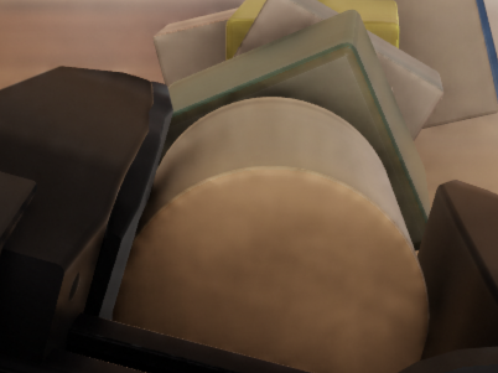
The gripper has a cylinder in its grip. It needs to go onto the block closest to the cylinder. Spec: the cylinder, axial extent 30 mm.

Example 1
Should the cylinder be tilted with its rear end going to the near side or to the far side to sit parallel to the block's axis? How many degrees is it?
far side, 2 degrees
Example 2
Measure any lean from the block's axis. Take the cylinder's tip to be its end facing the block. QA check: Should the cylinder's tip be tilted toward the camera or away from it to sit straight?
The tip should be tilted 2° toward the camera.
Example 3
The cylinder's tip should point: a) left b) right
b
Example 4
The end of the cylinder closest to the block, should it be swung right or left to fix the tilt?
It should be swung right.
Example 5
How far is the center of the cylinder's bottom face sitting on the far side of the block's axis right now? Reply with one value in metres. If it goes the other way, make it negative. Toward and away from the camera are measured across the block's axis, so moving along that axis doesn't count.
0.0004
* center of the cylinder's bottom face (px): [271, 216]
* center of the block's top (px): [279, 190]
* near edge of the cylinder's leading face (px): [305, 100]
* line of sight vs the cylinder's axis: 18 degrees
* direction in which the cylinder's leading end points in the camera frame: [-0.01, -0.19, 0.98]
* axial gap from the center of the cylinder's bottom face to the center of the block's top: 0.0086 m
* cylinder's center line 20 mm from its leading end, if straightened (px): [251, 281]
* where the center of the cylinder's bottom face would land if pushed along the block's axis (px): [278, 193]
